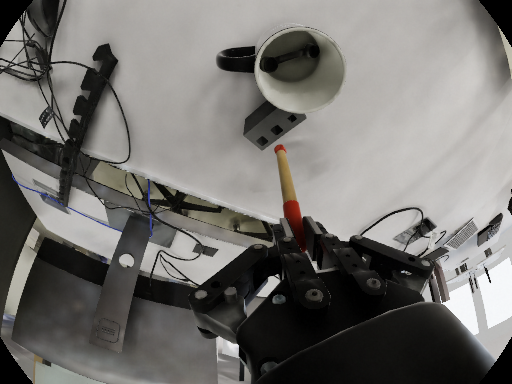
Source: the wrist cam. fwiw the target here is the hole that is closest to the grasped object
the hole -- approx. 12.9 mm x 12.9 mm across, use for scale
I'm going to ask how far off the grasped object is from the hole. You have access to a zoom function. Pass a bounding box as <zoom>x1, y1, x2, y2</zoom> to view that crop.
<zoom>230, 80, 330, 180</zoom>
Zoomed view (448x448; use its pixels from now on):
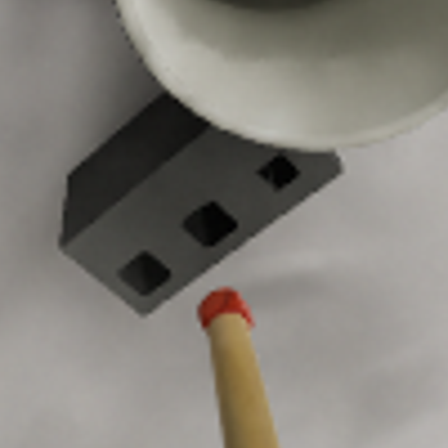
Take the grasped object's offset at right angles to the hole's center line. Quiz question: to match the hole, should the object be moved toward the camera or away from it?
Toward it
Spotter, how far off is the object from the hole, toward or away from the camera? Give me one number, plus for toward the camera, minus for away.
-8 mm
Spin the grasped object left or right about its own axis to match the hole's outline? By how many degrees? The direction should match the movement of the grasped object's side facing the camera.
Hard to tell from this view: probably between 21° left and 9° right. A closer look or another angle would help.
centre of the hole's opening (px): (209, 224)
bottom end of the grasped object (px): (222, 301)
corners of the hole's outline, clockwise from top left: (178, 223), (211, 197), (240, 225), (207, 250)
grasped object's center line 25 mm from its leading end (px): (235, 361)
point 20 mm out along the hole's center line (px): (214, 263)
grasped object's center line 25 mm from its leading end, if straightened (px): (229, 361)
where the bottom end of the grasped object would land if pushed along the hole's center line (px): (215, 245)
